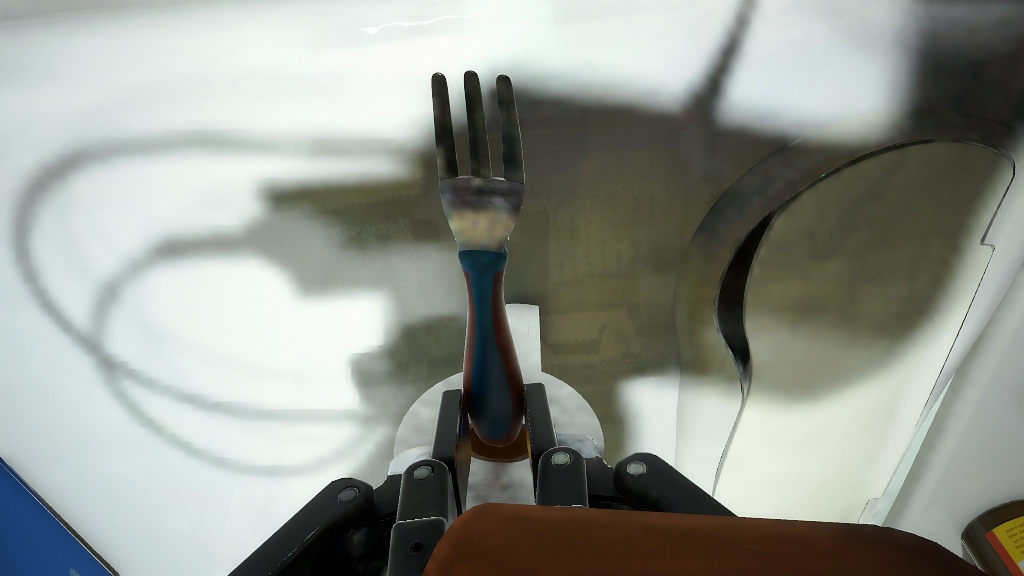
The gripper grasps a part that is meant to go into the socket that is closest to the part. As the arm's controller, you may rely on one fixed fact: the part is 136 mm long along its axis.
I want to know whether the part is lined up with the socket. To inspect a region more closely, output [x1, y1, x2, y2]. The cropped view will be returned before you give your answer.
[390, 280, 610, 500]
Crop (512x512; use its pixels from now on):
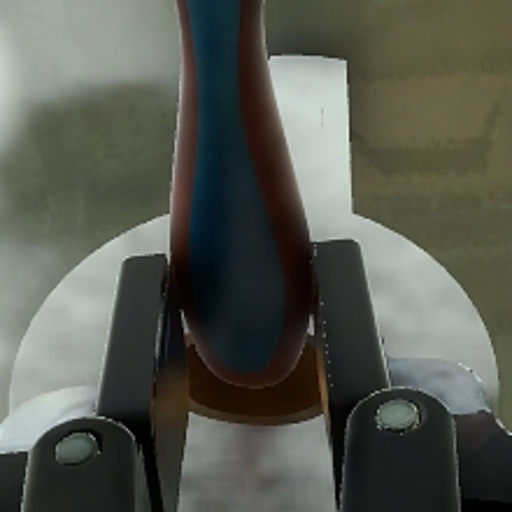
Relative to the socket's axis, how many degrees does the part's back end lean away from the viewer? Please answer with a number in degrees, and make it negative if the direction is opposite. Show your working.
If it were straight, the part would be seen about 37° from end-on
It's seen about 33° from end-on
Its back end leans 37 - 33 = 4° toward the viewer, so its leading end points away from the viewer
So: -4
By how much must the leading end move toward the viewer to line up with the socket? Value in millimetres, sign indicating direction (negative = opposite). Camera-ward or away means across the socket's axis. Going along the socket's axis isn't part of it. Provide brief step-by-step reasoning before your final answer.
Leading end at [250, 378], socket at [253, 372]
Gap along the axis ≈ 3.1 mm
Pushed straight in, it lands at [251, 391]
Its miss has a component of 18.0 px toward the viewer
Scale that way ≈ 5.37 px/mm
Offset = 18.0 / 5.37 = 3.4 mm
So: -3.4
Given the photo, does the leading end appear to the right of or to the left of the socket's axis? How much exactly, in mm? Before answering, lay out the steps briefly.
Leading end at [250, 378], socket at [253, 372]
Gap along the axis ≈ 3.1 mm
Pushed straight in, it lands at [251, 391]
Its miss has a component of 3.3 px to the left
Scale that way ≈ 6.57 px/mm
Offset = 3.3 / 6.57 = 0.5 mm
So: left, 0.5 mm
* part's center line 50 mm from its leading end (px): [235, 157]
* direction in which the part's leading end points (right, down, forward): [0.02, 0.73, 0.69]
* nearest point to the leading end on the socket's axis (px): [253, 360]
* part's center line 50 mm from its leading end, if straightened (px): [236, 136]
